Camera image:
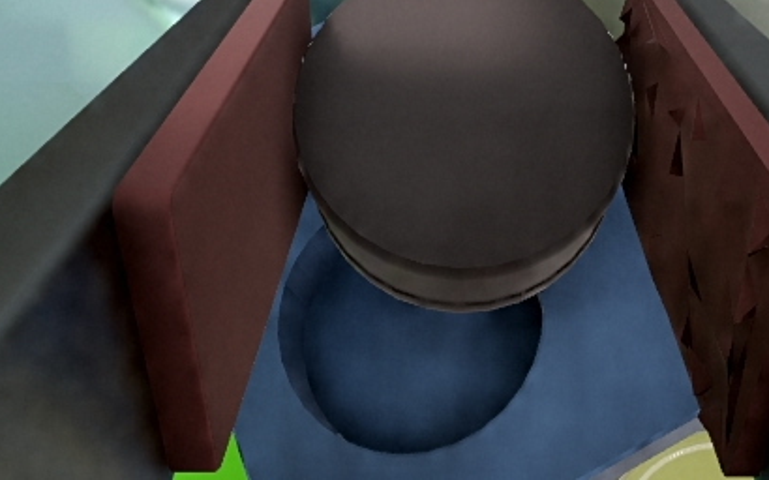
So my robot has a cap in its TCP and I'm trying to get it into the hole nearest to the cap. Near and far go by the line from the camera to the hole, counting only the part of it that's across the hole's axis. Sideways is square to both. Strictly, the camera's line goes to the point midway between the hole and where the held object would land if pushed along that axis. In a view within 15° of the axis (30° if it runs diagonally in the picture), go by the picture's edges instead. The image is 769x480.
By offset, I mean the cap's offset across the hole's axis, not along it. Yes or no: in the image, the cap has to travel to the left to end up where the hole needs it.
Yes
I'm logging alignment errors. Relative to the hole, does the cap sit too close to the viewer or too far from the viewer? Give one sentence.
It sits too far from the viewer.
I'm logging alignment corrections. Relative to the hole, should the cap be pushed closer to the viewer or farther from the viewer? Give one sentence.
It should be pushed closer to the viewer.
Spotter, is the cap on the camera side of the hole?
No
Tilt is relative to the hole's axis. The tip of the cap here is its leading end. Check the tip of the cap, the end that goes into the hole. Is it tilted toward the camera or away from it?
Away from it
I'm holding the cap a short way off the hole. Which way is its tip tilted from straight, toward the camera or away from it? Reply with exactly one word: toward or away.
away
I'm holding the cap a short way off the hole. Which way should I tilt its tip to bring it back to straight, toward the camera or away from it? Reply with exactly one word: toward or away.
toward
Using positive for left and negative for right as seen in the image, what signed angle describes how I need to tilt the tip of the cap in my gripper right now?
-3°
